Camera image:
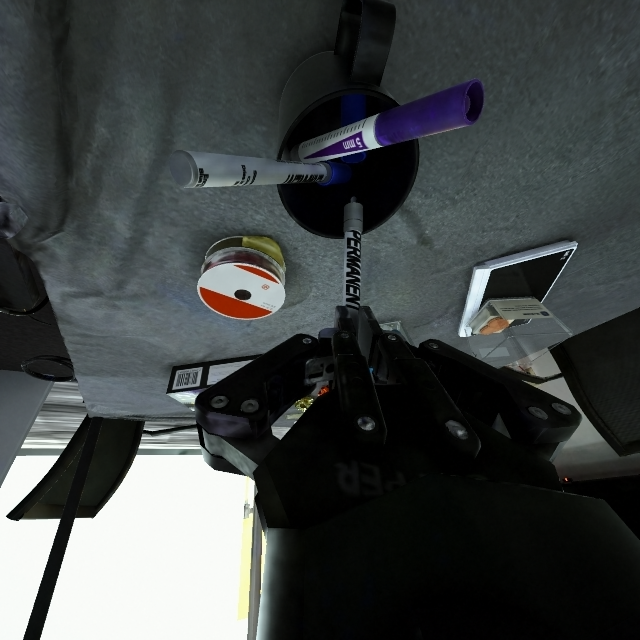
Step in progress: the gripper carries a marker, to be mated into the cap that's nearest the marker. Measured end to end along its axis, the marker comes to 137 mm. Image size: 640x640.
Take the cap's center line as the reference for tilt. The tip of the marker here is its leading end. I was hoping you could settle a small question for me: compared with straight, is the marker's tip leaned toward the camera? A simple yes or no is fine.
No
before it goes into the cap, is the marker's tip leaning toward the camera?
no
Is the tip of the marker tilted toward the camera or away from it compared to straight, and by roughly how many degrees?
Away from the camera, 11.9°
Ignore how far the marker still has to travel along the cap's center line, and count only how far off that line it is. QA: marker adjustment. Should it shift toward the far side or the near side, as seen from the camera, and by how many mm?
Near side, 5 mm
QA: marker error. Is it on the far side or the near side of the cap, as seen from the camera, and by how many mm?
Far side, 5 mm
